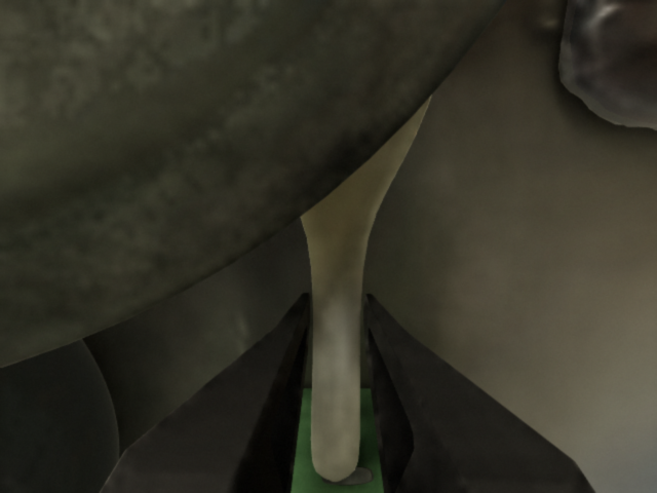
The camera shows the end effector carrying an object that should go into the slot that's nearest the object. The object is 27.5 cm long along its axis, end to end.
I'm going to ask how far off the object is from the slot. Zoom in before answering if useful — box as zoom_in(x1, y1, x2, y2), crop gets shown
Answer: zoom_in(230, 283, 440, 493)
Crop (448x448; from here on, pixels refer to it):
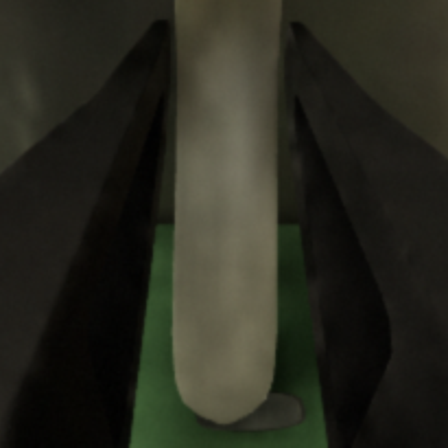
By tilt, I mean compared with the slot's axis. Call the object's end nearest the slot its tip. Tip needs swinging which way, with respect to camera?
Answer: Toward the camera.
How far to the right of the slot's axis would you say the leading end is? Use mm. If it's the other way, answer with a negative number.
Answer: -7
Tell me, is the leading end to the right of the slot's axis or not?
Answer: No
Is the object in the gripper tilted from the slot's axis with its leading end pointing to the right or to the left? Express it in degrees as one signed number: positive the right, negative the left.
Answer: 0
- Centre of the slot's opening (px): (250, 410)
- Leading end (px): (223, 405)
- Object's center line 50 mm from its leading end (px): (225, 250)
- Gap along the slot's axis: 1 mm
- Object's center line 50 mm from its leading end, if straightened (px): (226, 233)
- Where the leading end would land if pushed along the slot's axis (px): (223, 409)
